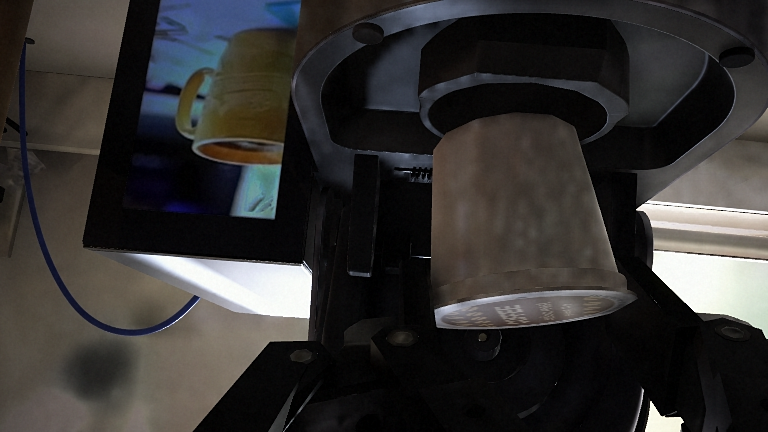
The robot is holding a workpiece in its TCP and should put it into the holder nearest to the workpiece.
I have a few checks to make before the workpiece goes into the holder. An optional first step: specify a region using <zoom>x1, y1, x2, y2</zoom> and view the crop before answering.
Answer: <zoom>370, 0, 730, 360</zoom>
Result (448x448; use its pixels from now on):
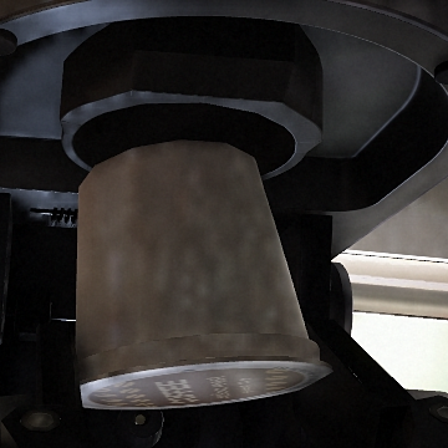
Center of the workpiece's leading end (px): [166, 178]
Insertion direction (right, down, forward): [0.08, -0.97, 0.24]
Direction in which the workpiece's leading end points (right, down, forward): [-0.06, -0.95, 0.31]
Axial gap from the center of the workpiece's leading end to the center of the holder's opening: 7.6 mm
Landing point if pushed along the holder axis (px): [167, 144]
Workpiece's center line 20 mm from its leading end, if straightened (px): [163, 271]
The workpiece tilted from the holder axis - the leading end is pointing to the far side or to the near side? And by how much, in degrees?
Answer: 2° to the far side
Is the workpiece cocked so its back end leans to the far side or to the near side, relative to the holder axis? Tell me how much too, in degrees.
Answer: 2° to the near side
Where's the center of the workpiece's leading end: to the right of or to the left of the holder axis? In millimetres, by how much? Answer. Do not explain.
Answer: 2.7 mm left
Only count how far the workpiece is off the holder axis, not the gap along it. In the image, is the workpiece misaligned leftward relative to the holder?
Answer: Yes
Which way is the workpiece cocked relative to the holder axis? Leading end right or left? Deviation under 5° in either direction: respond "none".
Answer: Left
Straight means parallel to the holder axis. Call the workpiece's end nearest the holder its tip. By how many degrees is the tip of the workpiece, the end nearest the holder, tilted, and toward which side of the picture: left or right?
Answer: 9° to the left
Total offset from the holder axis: 3.3 mm
